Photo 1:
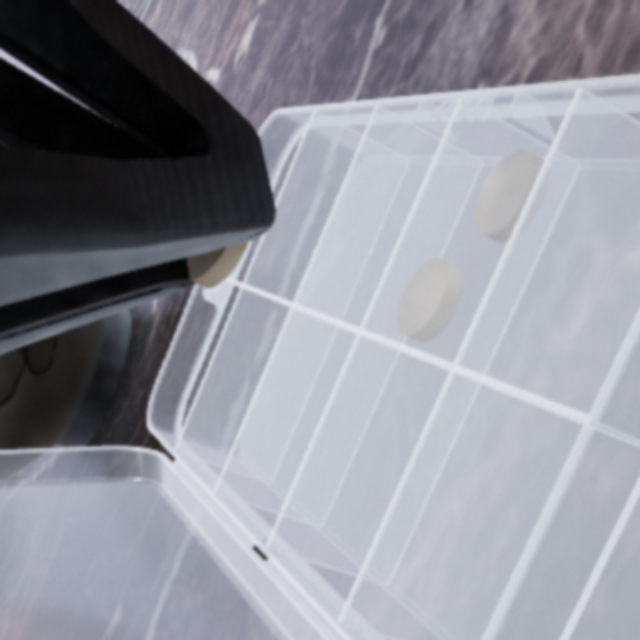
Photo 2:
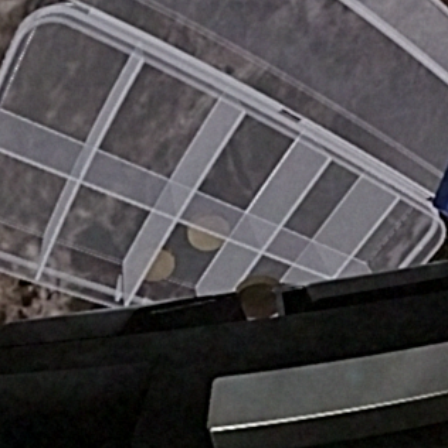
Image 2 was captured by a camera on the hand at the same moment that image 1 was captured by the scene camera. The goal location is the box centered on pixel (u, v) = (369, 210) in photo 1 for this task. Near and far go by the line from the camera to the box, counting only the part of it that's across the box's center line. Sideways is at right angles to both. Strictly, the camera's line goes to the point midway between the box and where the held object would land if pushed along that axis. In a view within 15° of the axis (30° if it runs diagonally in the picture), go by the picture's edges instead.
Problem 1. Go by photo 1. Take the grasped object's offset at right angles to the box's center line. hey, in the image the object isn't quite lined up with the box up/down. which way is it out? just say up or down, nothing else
down
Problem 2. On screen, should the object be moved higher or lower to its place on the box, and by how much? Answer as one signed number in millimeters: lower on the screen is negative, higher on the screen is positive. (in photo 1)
+13.0 mm
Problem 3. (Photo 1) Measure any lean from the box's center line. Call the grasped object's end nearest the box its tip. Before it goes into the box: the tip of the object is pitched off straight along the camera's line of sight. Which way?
Away from the lens
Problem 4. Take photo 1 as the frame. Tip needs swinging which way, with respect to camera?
Toward the camera.
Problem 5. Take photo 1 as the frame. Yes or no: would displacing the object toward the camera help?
Yes
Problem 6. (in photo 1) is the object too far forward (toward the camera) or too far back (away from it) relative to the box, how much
too far back, 9.1 mm
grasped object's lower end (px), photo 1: (233, 254)
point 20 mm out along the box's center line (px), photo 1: (239, 149)
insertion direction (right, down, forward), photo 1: [0.88, 0.30, 0.35]
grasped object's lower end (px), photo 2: (258, 289)
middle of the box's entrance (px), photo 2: (191, 281)
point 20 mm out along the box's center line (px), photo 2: (203, 336)
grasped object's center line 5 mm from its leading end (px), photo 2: (260, 303)
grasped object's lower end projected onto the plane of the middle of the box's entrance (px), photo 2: (247, 258)
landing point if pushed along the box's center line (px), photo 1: (307, 286)
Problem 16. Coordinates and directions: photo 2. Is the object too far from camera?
No
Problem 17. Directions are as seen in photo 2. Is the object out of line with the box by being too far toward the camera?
Yes
